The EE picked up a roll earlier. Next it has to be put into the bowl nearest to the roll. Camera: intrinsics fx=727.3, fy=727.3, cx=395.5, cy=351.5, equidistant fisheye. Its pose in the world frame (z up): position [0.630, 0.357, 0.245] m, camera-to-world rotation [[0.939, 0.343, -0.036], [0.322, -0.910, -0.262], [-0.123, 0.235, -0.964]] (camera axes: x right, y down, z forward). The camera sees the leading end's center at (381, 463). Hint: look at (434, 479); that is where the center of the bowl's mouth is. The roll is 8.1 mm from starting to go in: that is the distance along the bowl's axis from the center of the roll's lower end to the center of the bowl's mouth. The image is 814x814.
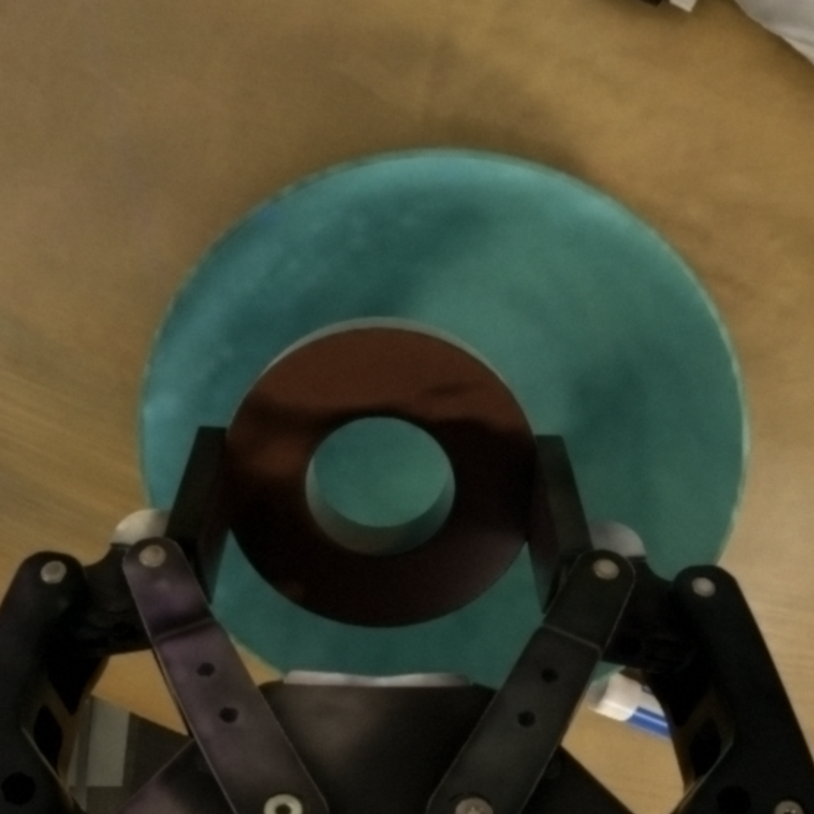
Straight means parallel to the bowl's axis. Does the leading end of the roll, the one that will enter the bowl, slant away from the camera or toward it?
away
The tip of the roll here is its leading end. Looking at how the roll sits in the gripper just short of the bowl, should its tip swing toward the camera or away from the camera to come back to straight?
Its tip should swing 5° toward the camera.
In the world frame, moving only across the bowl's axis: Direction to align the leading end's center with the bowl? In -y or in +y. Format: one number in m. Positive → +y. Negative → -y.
-0.0028
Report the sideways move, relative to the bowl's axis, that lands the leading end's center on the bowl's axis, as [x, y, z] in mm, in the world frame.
[14.8, -2.8, 0.0]
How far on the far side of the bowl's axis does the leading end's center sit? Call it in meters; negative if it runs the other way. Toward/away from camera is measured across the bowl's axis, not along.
-0.0041
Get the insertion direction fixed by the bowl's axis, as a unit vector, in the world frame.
[0.00, 0.00, -1.00]
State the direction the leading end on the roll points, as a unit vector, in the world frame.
[-0.10, -0.10, -0.99]
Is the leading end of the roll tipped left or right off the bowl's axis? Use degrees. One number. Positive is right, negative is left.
-6
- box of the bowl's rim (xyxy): [144, 157, 741, 716]
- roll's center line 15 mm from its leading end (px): (380, 484)
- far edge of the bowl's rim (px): (365, 706)
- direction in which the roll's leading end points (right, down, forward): [-0.01, -0.18, 0.98]
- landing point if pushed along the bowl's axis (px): (385, 451)
